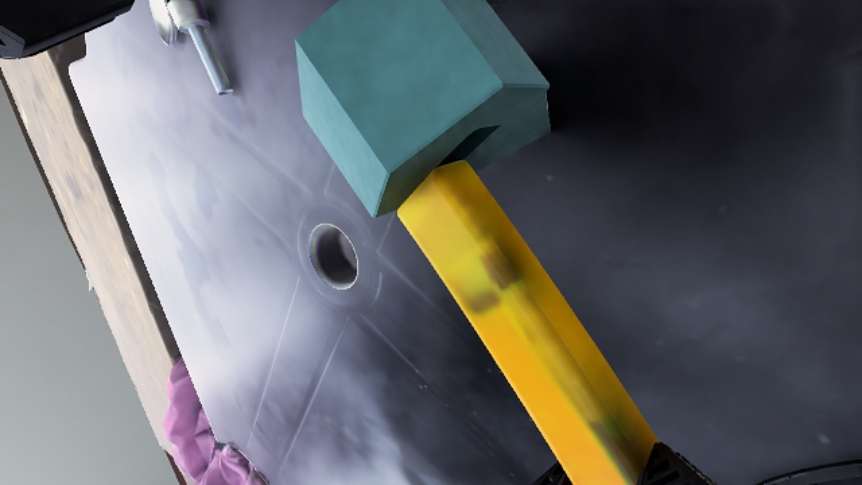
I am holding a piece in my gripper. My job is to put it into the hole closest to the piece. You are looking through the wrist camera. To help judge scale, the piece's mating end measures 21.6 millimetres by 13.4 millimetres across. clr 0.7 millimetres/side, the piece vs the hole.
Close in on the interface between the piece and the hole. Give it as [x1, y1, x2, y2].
[280, 10, 750, 480]
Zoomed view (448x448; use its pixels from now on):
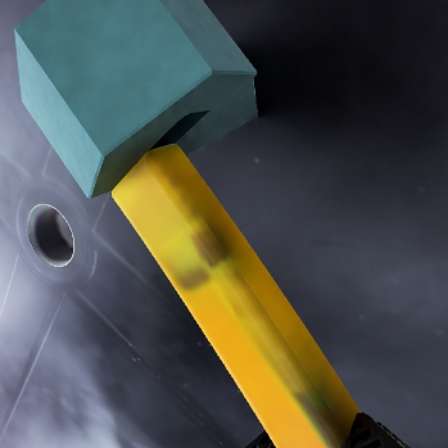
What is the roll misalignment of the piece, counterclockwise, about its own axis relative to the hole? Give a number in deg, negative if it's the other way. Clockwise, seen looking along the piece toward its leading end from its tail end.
5
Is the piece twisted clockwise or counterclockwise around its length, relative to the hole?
Counterclockwise
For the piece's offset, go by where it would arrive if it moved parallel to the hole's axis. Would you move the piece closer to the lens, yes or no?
No
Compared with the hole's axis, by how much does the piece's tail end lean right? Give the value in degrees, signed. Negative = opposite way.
-2
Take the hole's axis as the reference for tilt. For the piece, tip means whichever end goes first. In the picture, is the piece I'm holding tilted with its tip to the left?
No
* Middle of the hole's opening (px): (169, 139)
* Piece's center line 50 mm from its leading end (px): (241, 322)
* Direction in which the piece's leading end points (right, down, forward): [-0.54, -0.84, 0.09]
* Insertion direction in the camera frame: [-0.57, -0.82, 0.09]
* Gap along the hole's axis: 2 mm
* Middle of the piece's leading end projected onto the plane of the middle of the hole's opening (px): (136, 161)
